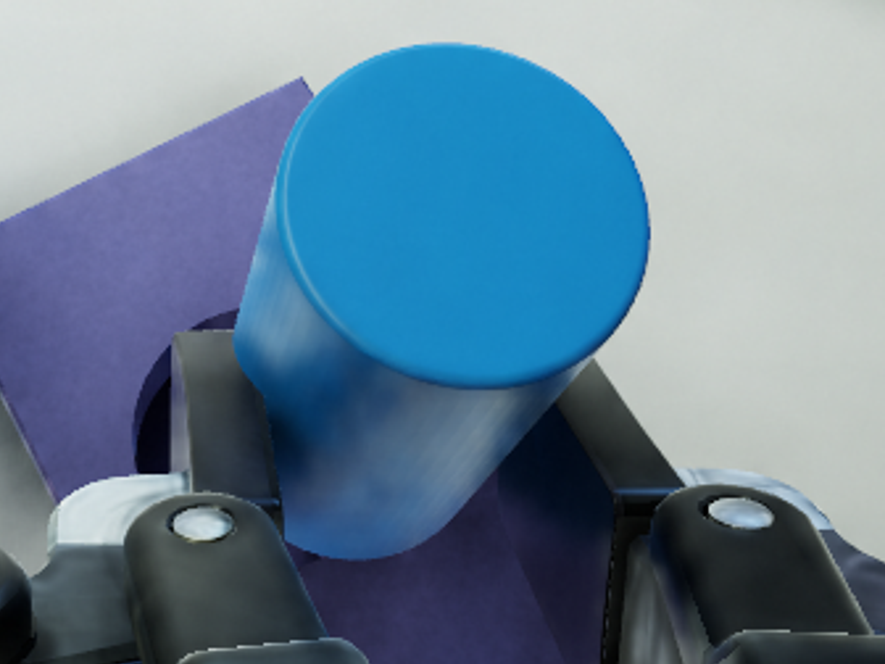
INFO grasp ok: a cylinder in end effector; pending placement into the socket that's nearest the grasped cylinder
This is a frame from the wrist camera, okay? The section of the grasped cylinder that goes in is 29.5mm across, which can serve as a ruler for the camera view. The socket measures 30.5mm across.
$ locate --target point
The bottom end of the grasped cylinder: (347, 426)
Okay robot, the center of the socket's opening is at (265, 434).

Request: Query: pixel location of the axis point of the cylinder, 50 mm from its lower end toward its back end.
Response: (438, 250)
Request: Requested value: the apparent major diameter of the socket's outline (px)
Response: 268 px
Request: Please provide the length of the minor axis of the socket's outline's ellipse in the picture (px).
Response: 260 px
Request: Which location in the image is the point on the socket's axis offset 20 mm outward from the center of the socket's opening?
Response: (274, 387)
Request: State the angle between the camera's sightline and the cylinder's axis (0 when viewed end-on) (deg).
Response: 19°
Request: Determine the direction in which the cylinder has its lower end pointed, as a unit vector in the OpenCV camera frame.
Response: [-0.07, 0.43, 0.90]
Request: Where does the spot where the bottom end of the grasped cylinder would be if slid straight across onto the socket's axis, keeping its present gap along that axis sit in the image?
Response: (269, 416)
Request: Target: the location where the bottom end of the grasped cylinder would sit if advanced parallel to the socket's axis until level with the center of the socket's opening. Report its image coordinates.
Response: (341, 443)
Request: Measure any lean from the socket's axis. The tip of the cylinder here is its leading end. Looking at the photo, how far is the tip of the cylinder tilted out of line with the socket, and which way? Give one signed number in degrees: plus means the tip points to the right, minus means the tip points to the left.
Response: -3°
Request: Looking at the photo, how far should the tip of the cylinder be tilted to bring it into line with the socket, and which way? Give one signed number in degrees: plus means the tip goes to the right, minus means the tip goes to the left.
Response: 3°
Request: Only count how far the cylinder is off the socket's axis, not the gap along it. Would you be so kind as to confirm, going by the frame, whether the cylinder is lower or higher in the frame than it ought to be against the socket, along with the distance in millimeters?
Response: Lower, 1 mm
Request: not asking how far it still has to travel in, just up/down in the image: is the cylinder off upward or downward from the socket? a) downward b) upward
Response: a
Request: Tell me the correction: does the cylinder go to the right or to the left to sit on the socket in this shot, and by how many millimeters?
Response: To the left, 9 millimeters
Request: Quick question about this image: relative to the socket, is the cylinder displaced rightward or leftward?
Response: It's displaced rightward.
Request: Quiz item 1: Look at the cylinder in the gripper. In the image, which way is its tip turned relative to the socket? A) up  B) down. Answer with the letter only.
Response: B
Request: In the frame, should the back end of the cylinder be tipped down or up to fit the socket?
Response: down
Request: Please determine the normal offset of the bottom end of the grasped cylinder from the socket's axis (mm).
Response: 9 mm
